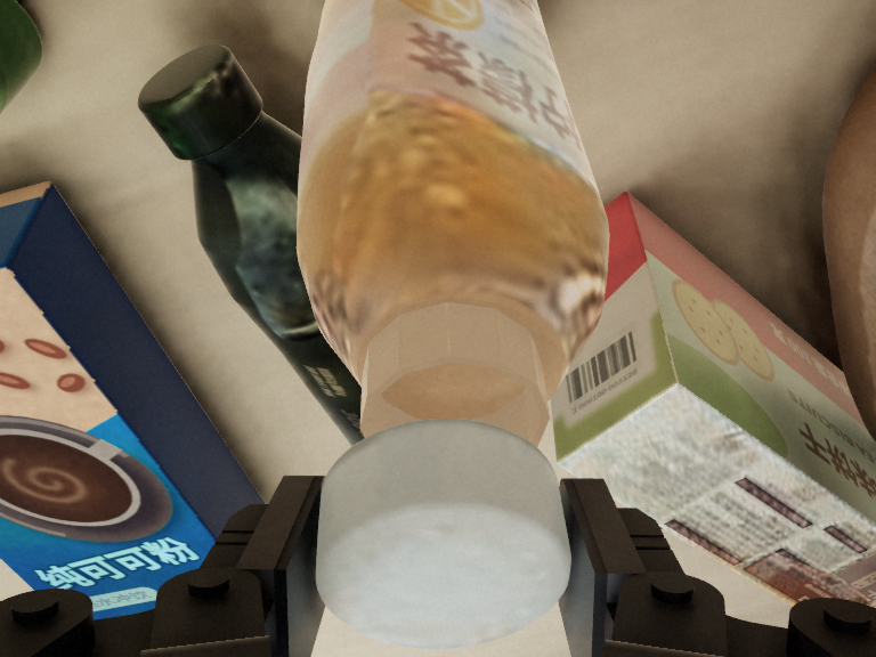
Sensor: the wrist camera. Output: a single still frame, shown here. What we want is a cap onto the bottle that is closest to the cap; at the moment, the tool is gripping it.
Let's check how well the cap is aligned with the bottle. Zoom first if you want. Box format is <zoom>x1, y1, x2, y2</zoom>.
<zoom>240, 237, 660, 657</zoom>
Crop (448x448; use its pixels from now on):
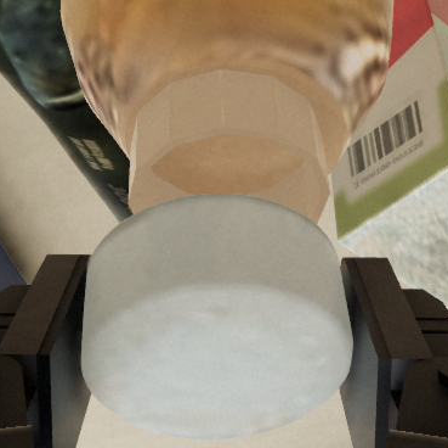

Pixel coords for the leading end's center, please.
(212, 276)

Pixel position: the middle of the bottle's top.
(229, 199)

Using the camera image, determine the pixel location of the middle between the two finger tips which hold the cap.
(216, 329)

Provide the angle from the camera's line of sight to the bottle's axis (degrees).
48.6°

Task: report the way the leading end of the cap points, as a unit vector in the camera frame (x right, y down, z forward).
[-0.05, -0.66, 0.75]

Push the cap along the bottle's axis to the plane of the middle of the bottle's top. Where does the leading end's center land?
(211, 201)

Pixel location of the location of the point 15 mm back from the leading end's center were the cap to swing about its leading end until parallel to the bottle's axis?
(214, 362)

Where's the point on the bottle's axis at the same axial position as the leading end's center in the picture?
(232, 275)

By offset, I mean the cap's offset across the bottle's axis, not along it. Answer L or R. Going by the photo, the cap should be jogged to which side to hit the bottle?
R

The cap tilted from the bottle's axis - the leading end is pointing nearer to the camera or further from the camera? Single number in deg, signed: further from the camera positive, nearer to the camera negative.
0.9

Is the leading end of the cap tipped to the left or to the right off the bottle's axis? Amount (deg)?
left, 1.7°
